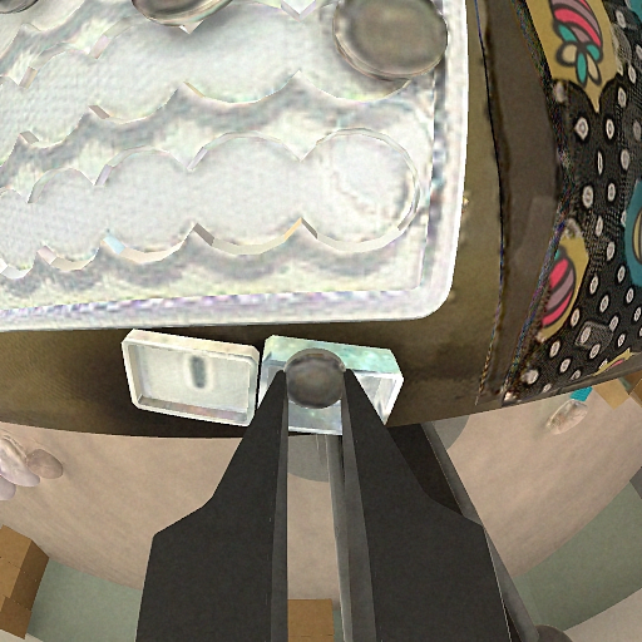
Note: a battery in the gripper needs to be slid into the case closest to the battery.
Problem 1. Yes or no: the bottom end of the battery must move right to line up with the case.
yes
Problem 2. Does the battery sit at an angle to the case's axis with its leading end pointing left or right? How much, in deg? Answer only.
1° right
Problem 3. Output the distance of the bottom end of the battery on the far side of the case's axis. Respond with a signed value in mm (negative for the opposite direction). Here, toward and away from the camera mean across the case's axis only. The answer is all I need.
-8
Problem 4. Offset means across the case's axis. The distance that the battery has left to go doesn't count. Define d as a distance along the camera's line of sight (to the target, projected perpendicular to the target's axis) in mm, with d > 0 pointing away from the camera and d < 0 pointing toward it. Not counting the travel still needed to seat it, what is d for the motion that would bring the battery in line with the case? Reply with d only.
8
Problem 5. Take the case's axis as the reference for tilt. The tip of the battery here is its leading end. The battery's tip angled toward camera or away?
away
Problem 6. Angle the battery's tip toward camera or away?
toward
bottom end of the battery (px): (314, 374)
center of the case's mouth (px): (327, 403)
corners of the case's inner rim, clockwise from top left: (268, 364), (397, 378), (376, 433), (262, 423)
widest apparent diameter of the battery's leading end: 64 px
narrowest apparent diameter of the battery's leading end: 54 px
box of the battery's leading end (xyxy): [282, 345, 346, 400]
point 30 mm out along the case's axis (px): (343, 546)
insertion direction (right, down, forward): [-0.06, -0.47, 0.88]
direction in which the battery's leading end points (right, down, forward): [-0.03, -0.37, 0.93]
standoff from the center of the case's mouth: 1 mm
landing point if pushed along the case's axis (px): (314, 370)
